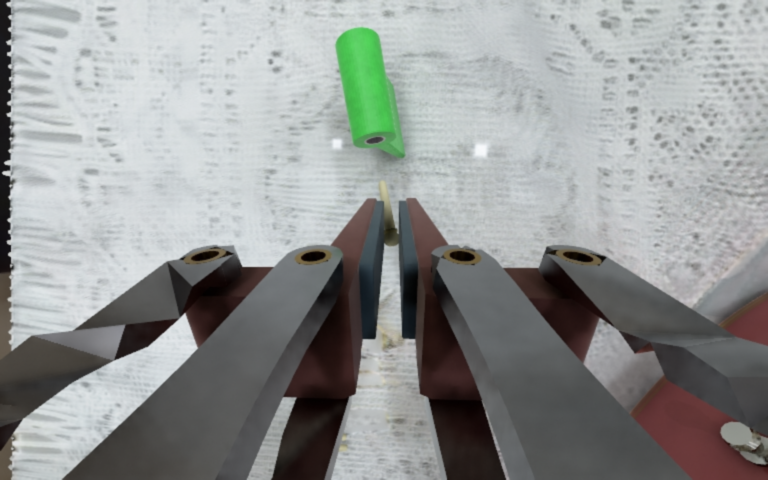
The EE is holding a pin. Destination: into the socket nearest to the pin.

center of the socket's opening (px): (374, 140)
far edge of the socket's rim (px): (375, 143)
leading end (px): (382, 181)
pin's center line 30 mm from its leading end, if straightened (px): (393, 246)
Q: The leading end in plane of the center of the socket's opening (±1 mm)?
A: no
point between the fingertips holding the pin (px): (391, 224)
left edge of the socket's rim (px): (366, 142)
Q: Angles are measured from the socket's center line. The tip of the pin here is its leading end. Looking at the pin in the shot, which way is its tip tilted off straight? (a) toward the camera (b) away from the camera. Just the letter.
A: b
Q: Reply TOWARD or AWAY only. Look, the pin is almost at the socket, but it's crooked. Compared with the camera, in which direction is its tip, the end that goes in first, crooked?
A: AWAY
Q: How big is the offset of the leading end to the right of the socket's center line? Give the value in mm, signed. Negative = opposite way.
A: -0.1
